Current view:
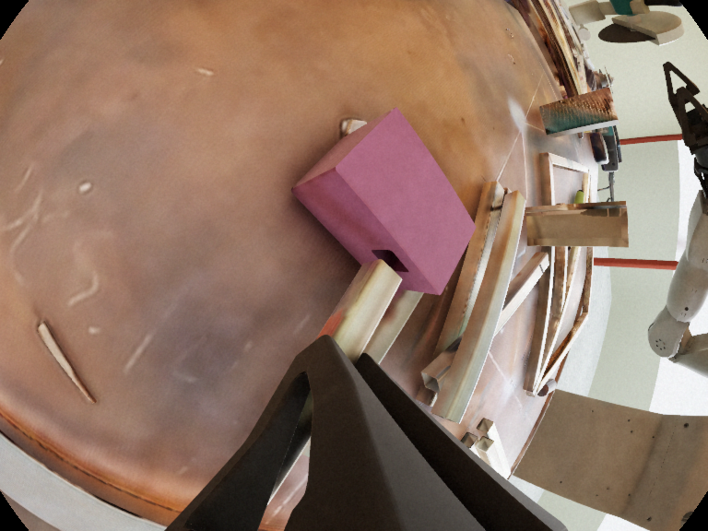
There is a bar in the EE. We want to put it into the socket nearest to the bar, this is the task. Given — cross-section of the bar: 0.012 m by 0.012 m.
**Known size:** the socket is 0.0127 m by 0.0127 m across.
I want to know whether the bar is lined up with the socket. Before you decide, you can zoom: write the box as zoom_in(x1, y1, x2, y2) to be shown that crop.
zoom_in(310, 210, 450, 350)
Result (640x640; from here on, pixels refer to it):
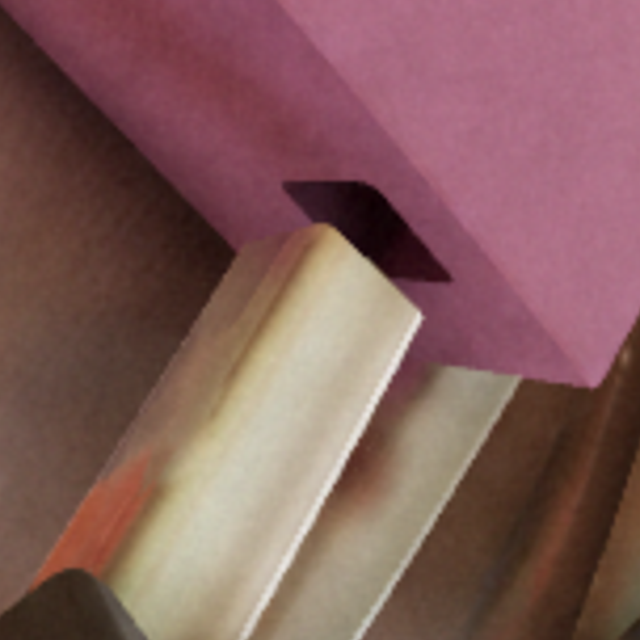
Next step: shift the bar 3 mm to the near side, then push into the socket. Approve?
Not yet. That move goes the wrong way. Tilt the bar's rear end 4 degrees left and 7 degrees to the far side, pivoting on its leading end. Turn it 7 degrees clockwise, as seen from its rear end. Shift the bar 3 mm to the far side. Then slide it straight in.
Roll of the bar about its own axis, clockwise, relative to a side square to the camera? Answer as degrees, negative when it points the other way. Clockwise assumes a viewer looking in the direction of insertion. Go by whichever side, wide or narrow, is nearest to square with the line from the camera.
28
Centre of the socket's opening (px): x=365, y=232
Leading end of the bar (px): x=331, y=281
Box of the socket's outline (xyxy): [275, 181, 458, 284]
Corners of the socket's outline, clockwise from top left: x=275, y=181, x=371, y=181, x=458, y=284, x=360, y=275
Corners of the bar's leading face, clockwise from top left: x=239, y=244, x=327, y=221, x=428, y=319, x=335, y=333
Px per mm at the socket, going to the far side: 4.8
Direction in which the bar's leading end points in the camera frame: [0.49, -0.76, 0.43]
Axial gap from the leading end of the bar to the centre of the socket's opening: 6 mm
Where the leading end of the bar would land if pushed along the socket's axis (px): x=372, y=221
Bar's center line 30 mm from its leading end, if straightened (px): x=116, y=591
